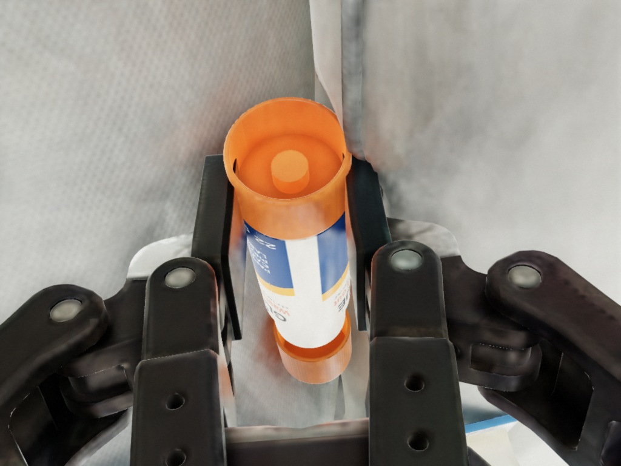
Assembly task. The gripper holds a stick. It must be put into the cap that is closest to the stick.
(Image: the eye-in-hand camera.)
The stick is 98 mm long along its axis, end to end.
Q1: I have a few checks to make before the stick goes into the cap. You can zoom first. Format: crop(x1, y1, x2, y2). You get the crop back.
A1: crop(180, 140, 440, 400)
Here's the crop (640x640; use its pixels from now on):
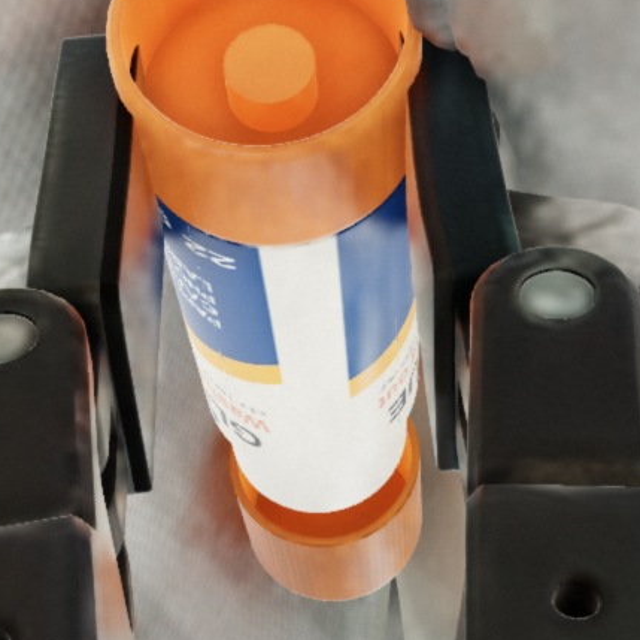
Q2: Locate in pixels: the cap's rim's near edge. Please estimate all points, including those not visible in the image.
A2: (338, 537)
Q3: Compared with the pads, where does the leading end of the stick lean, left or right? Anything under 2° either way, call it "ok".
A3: ok
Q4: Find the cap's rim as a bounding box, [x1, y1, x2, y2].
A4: [237, 376, 411, 538]
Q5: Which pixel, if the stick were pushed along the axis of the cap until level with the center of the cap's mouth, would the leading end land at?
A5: (324, 465)
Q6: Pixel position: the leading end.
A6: (318, 427)
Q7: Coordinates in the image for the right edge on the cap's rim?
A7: (410, 440)
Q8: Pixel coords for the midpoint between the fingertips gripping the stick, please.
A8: (272, 112)
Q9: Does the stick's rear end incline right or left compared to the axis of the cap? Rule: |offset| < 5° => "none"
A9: none
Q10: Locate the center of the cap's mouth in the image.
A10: (324, 455)
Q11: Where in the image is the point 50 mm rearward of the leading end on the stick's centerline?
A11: (297, 266)
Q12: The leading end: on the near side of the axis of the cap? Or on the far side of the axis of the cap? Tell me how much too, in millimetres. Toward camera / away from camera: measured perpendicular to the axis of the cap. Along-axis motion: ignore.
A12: Near side, 2 mm
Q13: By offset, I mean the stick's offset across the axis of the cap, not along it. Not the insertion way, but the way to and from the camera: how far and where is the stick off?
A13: 2 mm too close to the camera
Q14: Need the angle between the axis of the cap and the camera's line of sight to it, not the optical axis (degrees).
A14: 24°
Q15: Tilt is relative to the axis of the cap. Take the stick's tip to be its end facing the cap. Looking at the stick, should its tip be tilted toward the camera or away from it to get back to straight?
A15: toward
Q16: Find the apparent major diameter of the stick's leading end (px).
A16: 175 px
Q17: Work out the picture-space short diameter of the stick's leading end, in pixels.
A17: 165 px
